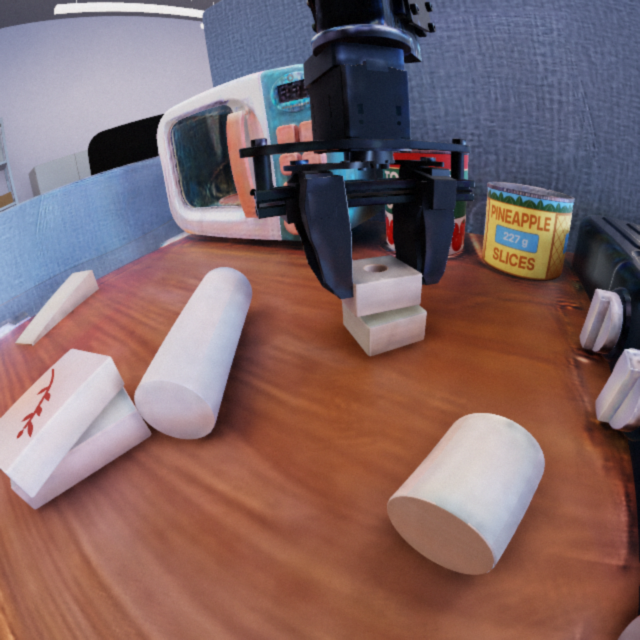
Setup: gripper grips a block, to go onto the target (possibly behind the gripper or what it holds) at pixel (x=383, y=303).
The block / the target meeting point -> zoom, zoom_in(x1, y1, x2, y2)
zoom_in(300, 230, 480, 410)
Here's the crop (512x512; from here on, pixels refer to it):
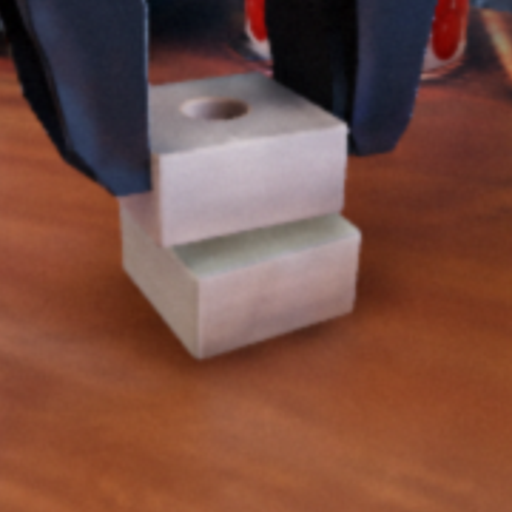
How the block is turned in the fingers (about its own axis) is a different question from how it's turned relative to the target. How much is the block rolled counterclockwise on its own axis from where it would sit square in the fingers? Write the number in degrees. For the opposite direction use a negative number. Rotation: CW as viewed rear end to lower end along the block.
-1
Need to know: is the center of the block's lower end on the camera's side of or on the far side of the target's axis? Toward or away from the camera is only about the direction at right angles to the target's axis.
far side
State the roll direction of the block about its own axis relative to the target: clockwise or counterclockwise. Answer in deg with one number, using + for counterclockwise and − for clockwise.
-2
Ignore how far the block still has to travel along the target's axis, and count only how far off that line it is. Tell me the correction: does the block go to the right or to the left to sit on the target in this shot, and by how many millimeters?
To the right, 3.5 millimeters
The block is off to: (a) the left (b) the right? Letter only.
a
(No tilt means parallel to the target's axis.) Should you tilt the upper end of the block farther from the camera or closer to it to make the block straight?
closer
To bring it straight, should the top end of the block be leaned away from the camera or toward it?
Lean it 3 degrees toward the camera.
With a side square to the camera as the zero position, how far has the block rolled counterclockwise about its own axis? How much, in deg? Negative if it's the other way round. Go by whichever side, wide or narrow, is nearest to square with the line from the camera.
+25
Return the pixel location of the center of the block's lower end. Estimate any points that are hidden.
[214, 193]
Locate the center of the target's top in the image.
[236, 210]
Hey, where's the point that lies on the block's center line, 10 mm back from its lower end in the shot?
[214, 135]
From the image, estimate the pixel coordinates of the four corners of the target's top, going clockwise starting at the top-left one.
[115, 191], [268, 155], [365, 231], [194, 279]
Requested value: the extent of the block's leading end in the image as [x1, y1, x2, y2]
[94, 147, 344, 251]
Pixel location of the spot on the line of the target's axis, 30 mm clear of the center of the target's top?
[235, 31]
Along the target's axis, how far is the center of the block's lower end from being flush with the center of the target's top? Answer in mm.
2.2 mm
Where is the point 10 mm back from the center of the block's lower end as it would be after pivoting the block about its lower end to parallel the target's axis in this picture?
[214, 136]
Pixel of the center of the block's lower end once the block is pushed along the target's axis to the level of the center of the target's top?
[214, 204]
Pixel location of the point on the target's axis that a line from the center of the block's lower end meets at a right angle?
[236, 198]
